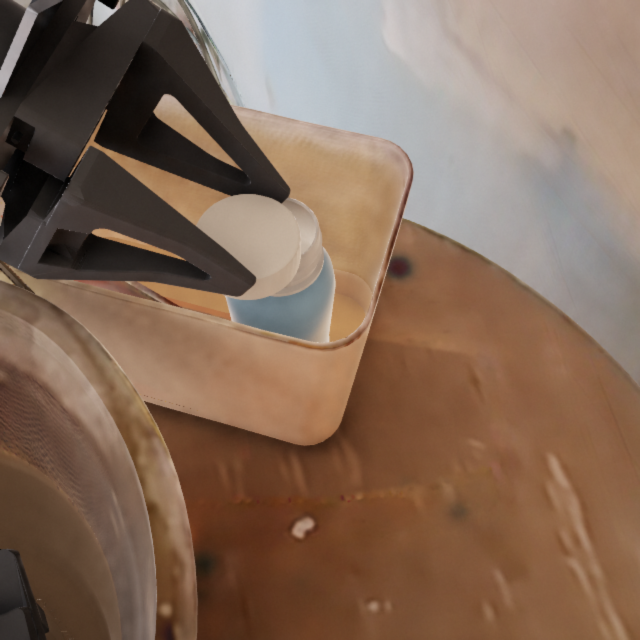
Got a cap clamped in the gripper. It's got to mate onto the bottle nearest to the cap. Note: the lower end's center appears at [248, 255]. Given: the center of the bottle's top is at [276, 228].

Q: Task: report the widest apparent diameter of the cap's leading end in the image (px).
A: 104 px
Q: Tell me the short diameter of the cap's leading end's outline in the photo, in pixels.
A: 86 px
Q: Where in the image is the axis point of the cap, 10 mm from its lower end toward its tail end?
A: [247, 241]
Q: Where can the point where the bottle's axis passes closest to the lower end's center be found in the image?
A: [276, 227]
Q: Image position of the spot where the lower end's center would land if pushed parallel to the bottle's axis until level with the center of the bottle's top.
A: [248, 257]
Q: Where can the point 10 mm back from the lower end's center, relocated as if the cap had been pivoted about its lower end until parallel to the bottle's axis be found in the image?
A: [247, 240]
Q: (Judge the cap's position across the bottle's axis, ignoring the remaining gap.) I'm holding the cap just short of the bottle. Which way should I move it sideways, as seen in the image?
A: Right.
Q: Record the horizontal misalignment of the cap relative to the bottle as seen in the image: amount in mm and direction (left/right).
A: 11.8 mm left
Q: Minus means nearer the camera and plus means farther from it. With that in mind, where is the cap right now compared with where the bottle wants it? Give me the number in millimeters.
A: -12.9 mm
